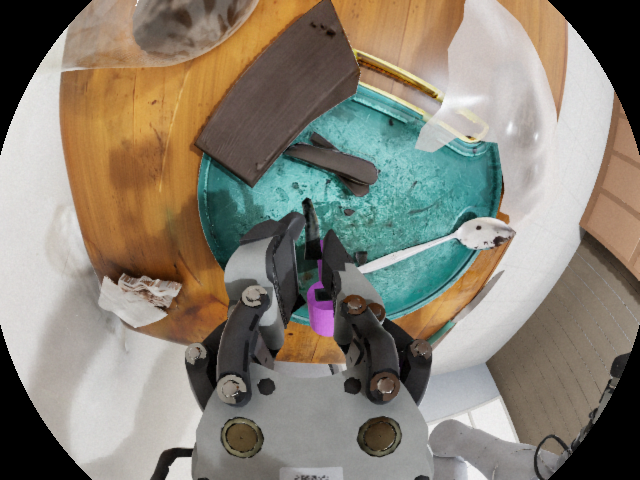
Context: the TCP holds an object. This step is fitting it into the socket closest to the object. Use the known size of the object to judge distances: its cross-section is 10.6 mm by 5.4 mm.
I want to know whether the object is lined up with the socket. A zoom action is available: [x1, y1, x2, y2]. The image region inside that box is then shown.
[240, 180, 410, 350]
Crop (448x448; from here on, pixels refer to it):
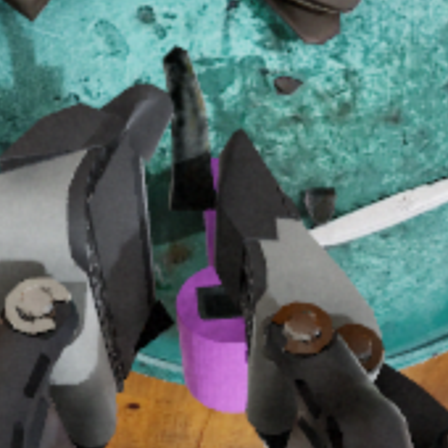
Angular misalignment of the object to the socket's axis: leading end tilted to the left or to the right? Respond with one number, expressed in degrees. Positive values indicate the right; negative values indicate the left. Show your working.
Leading end at [193, 205]
30 mm back along its center line: [182, 92]
If it were straight, that would be at [185, 84]
The difference has a component of 2.3 px to the left
At about 5.09 px/mm, that's 2.3 / 5.09 = 0.5 mm
Its back end leans asin(0.5 / 30) = 1° that way, so its leading end points to the right
Answer: 1
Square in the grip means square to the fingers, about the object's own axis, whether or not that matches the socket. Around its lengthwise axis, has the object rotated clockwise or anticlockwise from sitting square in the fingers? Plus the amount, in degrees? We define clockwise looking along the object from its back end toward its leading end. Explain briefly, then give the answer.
Across its leading end, its midline runs from [169, 207] to [216, 204]
Square in the fingers, that would run from [169, 206] to [216, 204]
So it's rolled about 1° anticlockwise
Answer: Anticlockwise, 1°
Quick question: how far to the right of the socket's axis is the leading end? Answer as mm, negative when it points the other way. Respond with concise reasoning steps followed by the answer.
Leading end at [193, 205], socket at [233, 300]
Gap along the axis ≈ 33.1 mm
Pushed straight in, it lands at [199, 306]
Its miss has a component of 33.6 px to the left
Scale that way ≈ 3.84 px/mm
Offset = 33.6 / 3.84 = 8.8 mm
Answer: -8.8
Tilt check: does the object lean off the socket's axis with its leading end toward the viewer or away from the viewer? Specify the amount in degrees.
Away, 6°
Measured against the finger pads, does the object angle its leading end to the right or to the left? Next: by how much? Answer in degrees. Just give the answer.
Right, 3°
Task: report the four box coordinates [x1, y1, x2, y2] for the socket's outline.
[202, 284, 264, 316]
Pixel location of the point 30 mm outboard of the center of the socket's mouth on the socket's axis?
[231, 210]
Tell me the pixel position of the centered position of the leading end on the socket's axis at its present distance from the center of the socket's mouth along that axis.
[231, 199]
